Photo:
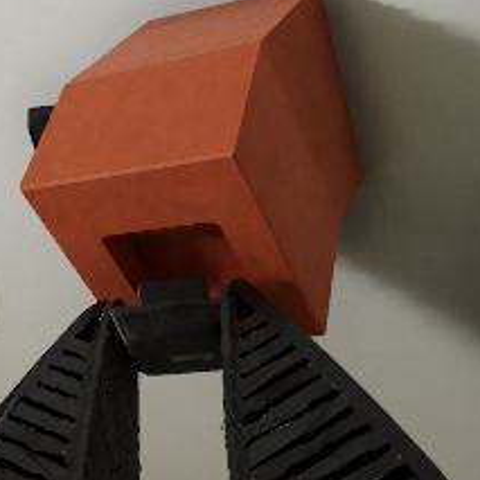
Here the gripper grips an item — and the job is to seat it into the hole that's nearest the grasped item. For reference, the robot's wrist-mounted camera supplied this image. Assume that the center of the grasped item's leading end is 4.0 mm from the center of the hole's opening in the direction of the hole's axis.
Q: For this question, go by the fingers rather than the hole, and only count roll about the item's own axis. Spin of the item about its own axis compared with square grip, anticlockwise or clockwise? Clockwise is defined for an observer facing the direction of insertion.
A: Clockwise

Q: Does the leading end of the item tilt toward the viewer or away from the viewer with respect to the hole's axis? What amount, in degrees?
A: Toward, 10°

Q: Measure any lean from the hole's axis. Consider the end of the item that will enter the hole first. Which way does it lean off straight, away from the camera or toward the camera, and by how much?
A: Toward the camera, 10°

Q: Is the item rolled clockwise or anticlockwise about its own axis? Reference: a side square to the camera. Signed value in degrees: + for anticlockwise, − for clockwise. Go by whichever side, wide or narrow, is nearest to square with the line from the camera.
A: 6

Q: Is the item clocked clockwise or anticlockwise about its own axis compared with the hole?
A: Clockwise

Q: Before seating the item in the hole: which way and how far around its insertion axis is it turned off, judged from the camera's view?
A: clockwise 17°

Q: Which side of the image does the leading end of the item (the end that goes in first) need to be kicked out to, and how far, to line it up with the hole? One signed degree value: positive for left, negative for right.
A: -16°

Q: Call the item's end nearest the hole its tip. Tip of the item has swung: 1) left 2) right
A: 1

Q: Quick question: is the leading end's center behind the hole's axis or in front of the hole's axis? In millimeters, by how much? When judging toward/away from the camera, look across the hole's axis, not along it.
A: Behind, 0.5 mm
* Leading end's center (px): (176, 294)
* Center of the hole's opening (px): (181, 272)
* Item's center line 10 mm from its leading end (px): (179, 355)
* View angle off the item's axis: 65°
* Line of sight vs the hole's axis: 52°
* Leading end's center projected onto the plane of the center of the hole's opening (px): (181, 274)
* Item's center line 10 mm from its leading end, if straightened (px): (161, 347)
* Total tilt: 19°
